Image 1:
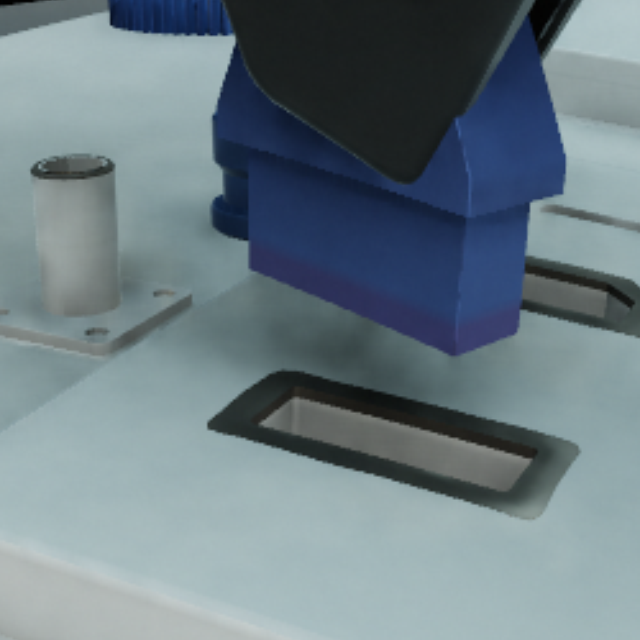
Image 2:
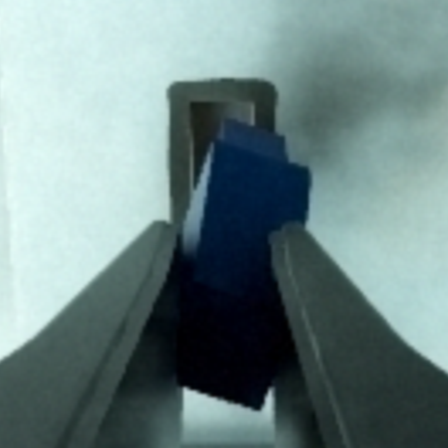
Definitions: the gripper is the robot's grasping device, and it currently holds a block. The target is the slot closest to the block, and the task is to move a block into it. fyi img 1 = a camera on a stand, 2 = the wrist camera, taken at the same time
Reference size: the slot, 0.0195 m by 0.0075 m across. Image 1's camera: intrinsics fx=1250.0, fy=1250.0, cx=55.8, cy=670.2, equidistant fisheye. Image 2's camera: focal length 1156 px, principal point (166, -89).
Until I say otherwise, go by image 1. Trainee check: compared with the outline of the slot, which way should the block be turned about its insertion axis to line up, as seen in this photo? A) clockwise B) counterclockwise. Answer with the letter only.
B

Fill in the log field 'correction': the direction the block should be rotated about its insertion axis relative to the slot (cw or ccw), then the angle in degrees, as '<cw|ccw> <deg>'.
ccw 18.7

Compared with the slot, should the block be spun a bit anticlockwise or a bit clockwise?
anticlockwise

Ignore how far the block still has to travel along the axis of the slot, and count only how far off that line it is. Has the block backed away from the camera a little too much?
Yes

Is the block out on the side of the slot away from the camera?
Yes

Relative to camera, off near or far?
Far

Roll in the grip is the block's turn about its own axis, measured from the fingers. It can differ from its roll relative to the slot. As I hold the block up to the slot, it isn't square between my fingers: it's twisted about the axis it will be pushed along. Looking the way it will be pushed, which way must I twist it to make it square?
Counterclockwise

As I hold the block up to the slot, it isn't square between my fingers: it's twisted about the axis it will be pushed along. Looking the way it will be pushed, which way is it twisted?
Clockwise

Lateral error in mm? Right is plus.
-1.6 mm

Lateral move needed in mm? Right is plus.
1.6 mm
